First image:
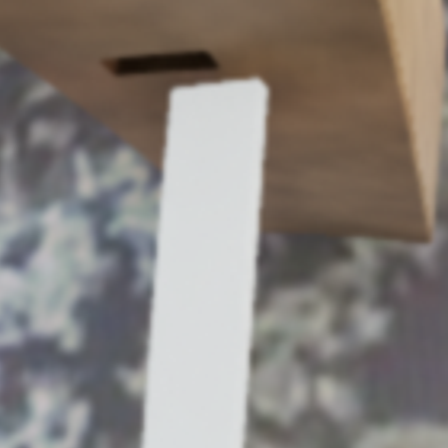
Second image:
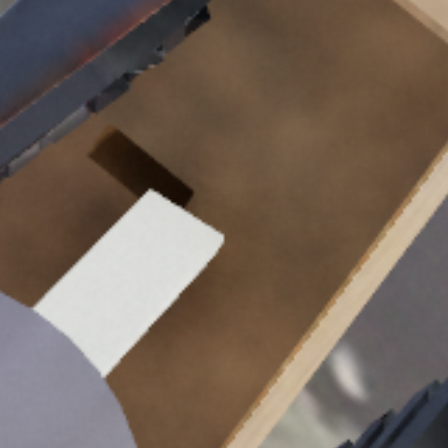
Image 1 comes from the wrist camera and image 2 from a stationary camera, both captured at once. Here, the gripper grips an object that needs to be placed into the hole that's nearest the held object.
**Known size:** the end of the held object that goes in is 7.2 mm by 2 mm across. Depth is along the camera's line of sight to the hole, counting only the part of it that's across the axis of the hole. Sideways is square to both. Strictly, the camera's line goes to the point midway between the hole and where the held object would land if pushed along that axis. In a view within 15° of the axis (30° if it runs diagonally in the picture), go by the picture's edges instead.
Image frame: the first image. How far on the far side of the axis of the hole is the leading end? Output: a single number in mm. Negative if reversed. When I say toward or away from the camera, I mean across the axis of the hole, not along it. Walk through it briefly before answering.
The first image: leading end at (219, 87), hole at (159, 63)
The second image: leading end at (182, 221), hole at (140, 173)
Let g be the gap along the axis, d the offset away from the first image's camera, and s the offset to the right in the first image
s ≈ 4.8 mm
In the first image it looks 1.7 mm out along the axis: 0.91 g + 0.41 d - 0.01 s = 1.7
In the second image it looks 0.1 mm out along the axis: 0.52 g + 0.84 d + 0.13 s = 0.1
Solving: g = 3.1 mm, d = -2.5 mm
Answer: -2.5

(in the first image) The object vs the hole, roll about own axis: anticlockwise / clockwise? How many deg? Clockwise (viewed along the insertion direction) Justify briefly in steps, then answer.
Across its leading end, its midline runs from (175, 93) to (264, 83)
Matched to the hole, that would run from (173, 91) to (265, 85)
So it's rolled about 6° anticlockwise
Answer: Anticlockwise, 6°

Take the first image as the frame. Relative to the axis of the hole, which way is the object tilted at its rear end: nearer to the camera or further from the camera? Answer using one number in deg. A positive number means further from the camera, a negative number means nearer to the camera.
-8
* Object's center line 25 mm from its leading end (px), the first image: (197, 375)
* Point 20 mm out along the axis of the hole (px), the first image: (140, 282)
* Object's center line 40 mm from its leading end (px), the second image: (30, 383)
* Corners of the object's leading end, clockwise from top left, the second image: (150, 187), (226, 236), (214, 256), (138, 207)
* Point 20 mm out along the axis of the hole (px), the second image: (40, 265)
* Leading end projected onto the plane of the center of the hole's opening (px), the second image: (197, 207)
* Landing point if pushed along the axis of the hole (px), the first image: (222, 55)

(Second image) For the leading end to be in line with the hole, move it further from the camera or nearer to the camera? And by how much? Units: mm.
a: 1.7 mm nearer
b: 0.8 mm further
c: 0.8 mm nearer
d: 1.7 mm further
d
